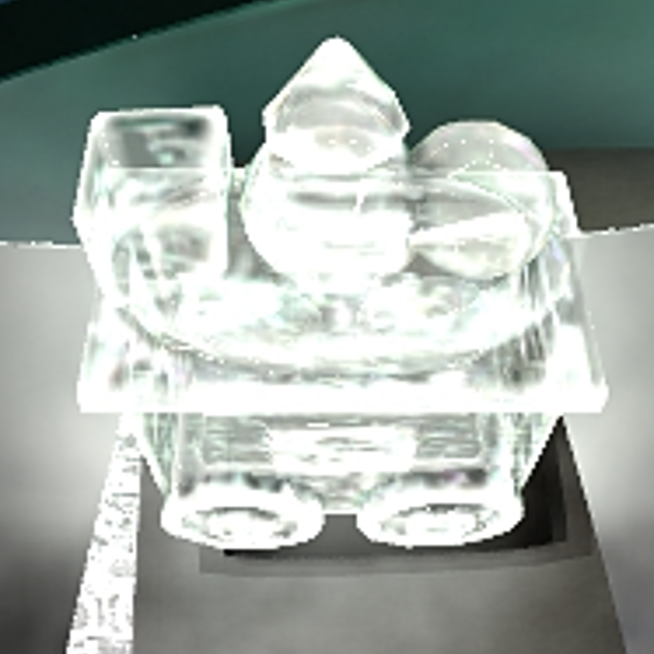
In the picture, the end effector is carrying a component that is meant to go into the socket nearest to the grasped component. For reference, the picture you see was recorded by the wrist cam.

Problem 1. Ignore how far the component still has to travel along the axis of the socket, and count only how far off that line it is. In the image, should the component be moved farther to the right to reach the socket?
Yes
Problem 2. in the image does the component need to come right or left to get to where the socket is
right
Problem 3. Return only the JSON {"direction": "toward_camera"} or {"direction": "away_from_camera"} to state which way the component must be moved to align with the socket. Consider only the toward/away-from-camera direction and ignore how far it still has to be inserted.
{"direction": "away_from_camera"}
